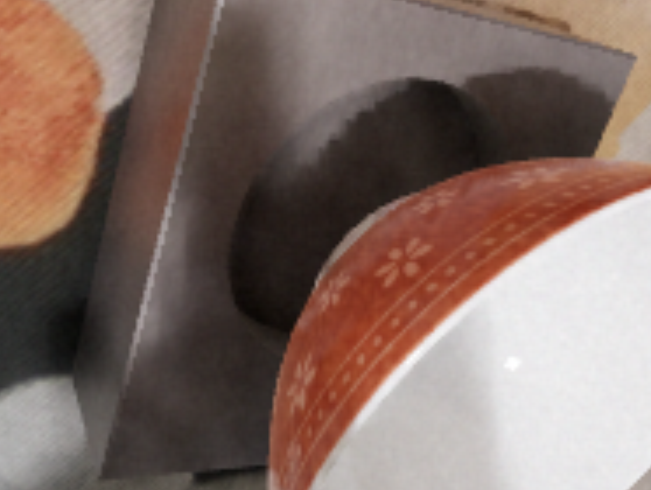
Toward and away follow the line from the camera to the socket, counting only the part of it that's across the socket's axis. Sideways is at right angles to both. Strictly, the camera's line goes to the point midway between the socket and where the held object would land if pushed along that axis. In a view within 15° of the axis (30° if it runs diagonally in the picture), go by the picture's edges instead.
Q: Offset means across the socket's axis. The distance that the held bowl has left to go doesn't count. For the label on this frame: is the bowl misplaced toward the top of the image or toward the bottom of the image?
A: Bottom
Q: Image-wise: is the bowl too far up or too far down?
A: Too far down
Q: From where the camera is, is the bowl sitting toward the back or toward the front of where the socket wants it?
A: back
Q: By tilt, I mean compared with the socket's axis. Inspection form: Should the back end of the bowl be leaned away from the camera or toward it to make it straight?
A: The back end should be leaned 9.4° toward the camera.
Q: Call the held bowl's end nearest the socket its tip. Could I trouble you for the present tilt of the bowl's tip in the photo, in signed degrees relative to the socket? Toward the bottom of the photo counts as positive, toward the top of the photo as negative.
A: -2.2°
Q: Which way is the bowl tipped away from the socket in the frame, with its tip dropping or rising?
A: rising
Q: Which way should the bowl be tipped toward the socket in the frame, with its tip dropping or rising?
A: dropping
